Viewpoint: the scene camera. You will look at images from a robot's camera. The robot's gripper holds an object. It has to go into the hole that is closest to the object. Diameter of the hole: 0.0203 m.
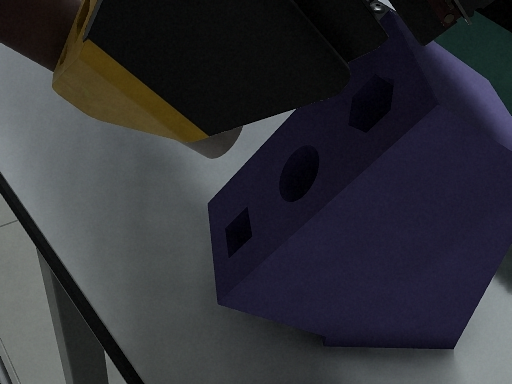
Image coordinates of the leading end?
x=225, y=131
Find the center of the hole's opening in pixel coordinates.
x=298, y=173
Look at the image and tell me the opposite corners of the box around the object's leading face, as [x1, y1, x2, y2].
[204, 103, 246, 160]
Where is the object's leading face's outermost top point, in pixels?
x=240, y=103
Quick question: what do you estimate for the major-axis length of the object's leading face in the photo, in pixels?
64
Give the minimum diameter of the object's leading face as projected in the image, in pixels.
30
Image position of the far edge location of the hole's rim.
x=283, y=166
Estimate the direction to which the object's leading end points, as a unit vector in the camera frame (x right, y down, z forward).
[0.73, 0.40, 0.56]
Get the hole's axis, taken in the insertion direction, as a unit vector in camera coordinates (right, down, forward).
[0.79, 0.34, 0.51]
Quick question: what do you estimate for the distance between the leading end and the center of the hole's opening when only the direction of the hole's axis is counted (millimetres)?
31.6
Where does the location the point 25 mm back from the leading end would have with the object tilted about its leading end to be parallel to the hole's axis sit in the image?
x=153, y=97
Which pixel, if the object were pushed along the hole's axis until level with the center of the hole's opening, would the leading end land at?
x=302, y=168
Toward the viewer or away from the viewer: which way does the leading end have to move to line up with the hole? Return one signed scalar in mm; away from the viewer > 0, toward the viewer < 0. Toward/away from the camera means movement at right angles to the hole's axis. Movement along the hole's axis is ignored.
+0.9
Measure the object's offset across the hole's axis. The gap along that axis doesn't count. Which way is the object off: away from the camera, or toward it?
toward
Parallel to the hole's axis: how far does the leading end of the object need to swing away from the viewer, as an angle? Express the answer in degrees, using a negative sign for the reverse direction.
-3.0
